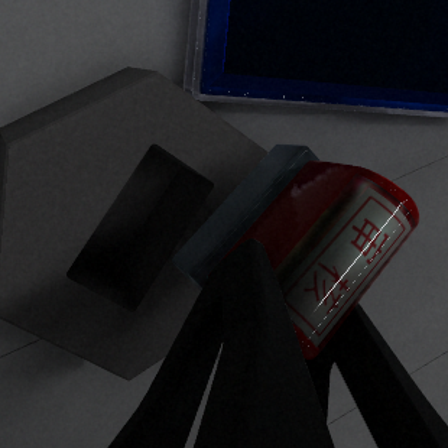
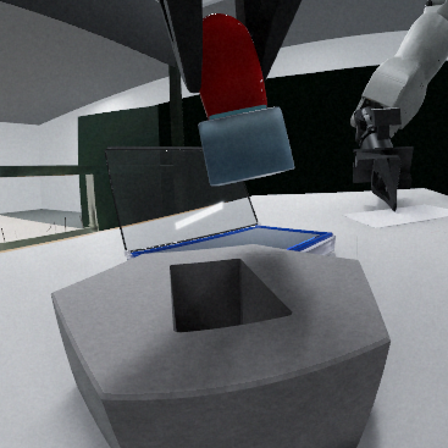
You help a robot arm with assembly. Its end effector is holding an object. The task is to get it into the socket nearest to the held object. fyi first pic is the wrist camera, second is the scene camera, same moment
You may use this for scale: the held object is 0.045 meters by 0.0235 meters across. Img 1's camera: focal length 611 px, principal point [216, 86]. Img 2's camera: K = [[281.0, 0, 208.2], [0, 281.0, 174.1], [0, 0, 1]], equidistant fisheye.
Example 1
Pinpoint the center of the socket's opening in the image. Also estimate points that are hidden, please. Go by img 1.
[143, 227]
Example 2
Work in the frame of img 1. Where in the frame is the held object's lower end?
[253, 227]
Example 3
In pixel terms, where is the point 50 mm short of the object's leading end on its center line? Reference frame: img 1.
[347, 264]
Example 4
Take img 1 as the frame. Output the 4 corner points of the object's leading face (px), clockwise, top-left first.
[277, 141], [328, 198], [227, 318], [169, 260]
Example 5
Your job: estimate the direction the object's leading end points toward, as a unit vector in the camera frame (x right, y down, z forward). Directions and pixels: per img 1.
[-0.33, 0.07, 0.94]
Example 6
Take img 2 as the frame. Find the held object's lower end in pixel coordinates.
[248, 179]
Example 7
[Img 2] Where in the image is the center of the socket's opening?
[216, 285]
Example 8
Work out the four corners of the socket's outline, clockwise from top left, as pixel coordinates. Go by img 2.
[169, 264], [239, 258], [294, 314], [173, 333]
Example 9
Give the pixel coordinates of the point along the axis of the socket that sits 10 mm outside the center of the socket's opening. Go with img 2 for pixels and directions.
[214, 252]
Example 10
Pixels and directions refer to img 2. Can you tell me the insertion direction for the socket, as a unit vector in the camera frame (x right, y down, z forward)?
[0.06, 1.00, -0.01]
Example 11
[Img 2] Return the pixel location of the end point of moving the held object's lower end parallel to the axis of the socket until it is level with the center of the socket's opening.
[251, 261]
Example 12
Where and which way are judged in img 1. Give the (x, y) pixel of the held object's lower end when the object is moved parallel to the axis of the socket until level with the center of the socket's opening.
[212, 202]
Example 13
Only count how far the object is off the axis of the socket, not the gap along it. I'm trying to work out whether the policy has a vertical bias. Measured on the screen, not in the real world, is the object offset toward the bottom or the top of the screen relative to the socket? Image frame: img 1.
Top
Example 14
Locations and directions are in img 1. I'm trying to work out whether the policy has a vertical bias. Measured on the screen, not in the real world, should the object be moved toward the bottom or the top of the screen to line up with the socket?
Bottom
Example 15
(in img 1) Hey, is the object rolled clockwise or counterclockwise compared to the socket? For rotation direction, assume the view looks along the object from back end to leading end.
clockwise
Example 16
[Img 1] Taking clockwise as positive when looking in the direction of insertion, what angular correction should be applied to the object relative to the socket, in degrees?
-13°
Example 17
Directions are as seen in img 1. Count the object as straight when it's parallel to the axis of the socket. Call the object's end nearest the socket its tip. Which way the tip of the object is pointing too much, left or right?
It points too much to the right.
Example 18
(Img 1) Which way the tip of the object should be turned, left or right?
It should be turned to the left.
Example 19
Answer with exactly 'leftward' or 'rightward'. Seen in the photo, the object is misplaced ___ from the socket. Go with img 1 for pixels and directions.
rightward
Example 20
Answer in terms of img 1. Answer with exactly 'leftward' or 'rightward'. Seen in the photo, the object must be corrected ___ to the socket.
leftward
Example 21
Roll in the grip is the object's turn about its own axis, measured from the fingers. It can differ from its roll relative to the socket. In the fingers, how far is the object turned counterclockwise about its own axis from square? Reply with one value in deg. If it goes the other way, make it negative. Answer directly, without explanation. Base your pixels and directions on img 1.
-13
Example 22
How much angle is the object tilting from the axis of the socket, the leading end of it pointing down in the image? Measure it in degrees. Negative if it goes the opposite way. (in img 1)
8
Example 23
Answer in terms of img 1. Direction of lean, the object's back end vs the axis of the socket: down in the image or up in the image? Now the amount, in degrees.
up, 8 degrees
